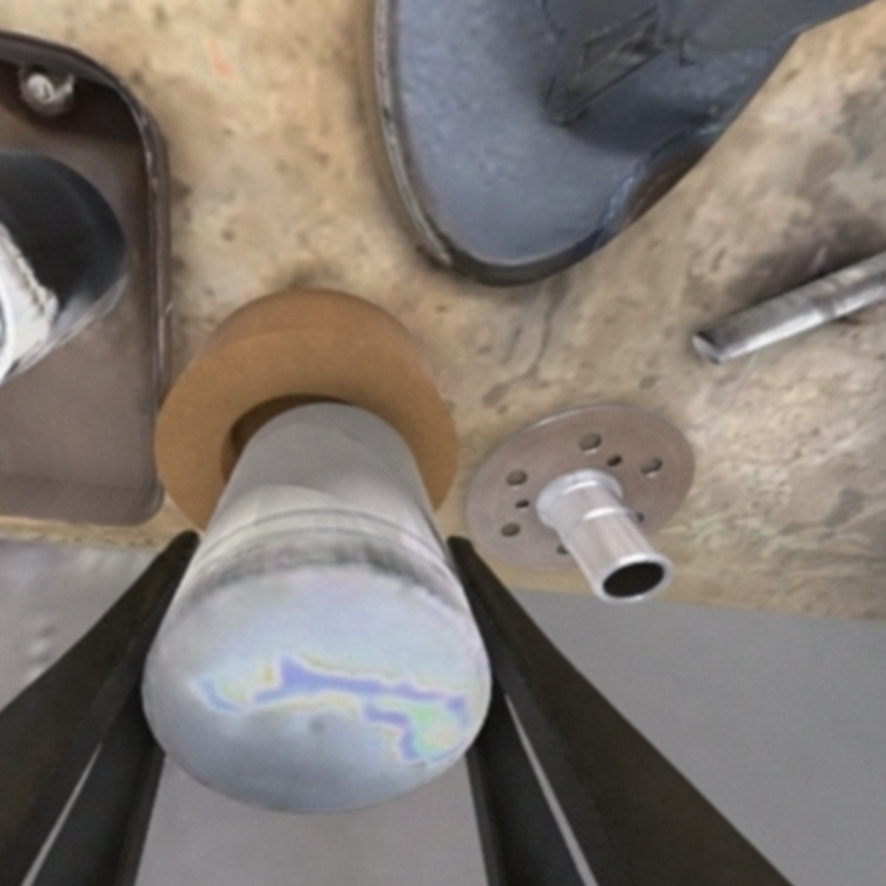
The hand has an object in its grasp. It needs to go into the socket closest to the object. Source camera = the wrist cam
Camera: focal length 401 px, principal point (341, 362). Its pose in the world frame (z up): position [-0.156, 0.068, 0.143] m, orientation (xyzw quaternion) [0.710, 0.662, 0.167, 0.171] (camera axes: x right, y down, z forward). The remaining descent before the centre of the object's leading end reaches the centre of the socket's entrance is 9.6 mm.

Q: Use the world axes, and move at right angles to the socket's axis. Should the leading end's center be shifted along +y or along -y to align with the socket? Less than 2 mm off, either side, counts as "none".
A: -y

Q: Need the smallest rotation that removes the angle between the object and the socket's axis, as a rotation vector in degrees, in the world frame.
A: [1, 10, 0]

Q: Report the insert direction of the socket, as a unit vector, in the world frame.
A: [0.00, 0.00, -1.00]

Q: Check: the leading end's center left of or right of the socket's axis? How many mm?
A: right, 6.7 mm

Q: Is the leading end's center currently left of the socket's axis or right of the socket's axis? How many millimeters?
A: right, 6.7 mm

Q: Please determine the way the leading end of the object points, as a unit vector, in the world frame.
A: [0.18, -0.03, -0.98]

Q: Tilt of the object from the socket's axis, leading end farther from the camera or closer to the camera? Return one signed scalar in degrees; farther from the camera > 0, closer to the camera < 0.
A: 10.4

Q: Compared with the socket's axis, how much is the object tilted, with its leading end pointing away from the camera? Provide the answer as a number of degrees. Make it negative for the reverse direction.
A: 10.4
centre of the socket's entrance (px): (307, 469)
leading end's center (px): (327, 489)
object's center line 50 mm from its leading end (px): (324, 642)
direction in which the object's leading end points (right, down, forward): [-0.02, -0.30, 0.95]
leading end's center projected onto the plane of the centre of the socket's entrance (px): (327, 468)
